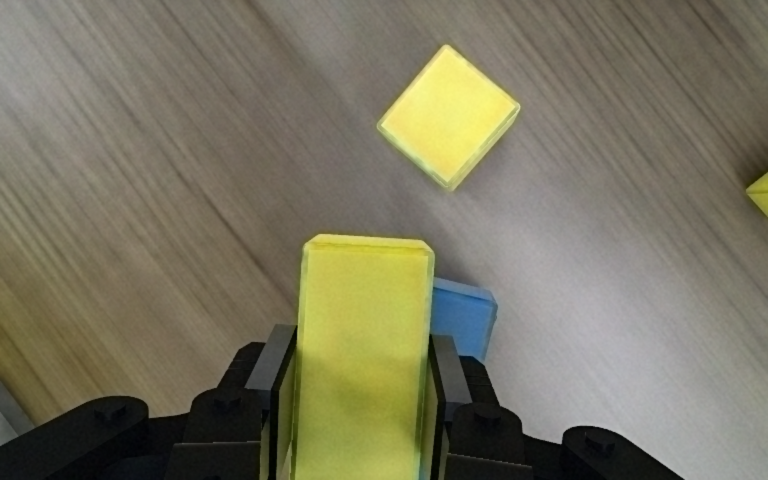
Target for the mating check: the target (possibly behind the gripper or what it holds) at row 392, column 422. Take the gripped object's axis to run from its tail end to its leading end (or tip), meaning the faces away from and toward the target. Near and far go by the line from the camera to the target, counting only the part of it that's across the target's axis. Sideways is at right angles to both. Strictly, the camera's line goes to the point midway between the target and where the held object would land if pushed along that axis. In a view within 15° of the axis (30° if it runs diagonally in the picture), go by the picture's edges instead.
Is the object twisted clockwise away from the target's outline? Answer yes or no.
No

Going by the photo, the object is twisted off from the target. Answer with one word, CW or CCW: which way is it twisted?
CCW

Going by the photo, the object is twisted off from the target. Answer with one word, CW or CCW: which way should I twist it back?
CW

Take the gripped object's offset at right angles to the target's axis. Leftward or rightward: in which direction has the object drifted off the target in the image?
Leftward

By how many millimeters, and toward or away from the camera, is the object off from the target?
7 mm toward the camera.

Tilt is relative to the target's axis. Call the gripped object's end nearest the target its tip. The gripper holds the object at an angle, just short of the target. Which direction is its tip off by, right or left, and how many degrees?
Left, 8 degrees

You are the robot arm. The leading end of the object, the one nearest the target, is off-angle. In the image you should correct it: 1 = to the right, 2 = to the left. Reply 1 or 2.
1
